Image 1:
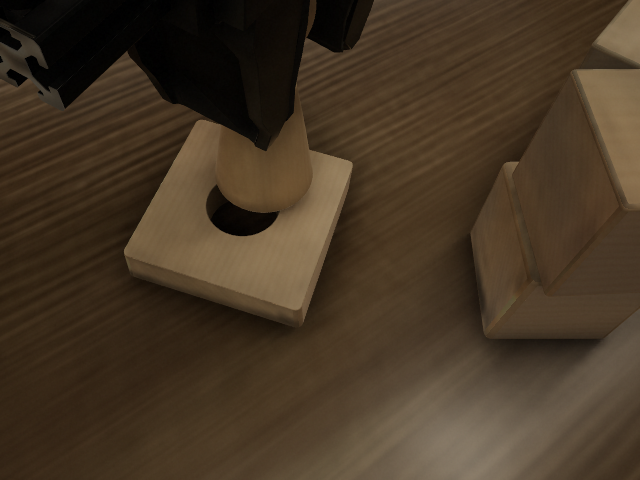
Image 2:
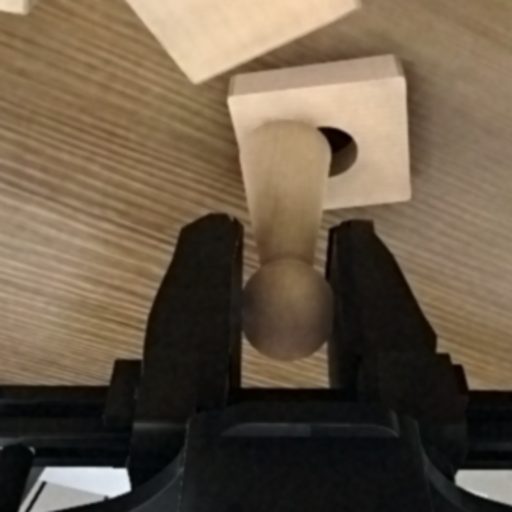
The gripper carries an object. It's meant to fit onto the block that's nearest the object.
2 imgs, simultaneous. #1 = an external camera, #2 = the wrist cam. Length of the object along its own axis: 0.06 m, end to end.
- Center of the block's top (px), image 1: (244, 205)
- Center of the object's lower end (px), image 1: (264, 172)
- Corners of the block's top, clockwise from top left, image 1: (198, 117), (354, 161), (300, 312), (118, 255)
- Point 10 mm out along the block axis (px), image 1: (242, 180)
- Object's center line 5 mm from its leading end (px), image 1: (263, 160)
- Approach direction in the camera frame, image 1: [-0.06, 0.53, 0.85]
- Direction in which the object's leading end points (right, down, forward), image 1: [-0.06, 0.51, 0.86]
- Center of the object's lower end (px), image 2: (285, 154)
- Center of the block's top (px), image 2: (324, 152)
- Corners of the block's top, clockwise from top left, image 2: (225, 96), (405, 75), (412, 201), (255, 217)
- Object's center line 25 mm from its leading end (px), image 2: (286, 222)
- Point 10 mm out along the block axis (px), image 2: (326, 177)
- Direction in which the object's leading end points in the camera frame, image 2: [-0.01, -0.59, 0.81]
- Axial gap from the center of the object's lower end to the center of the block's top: 1.0 mm
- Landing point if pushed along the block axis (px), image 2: (285, 152)
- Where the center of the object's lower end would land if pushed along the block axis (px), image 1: (264, 175)

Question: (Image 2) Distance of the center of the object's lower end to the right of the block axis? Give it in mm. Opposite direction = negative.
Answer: -10.6

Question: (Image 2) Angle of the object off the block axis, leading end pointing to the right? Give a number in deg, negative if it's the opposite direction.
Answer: -1

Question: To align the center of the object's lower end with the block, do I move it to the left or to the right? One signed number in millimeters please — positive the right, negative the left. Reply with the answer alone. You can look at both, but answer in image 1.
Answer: -5.3
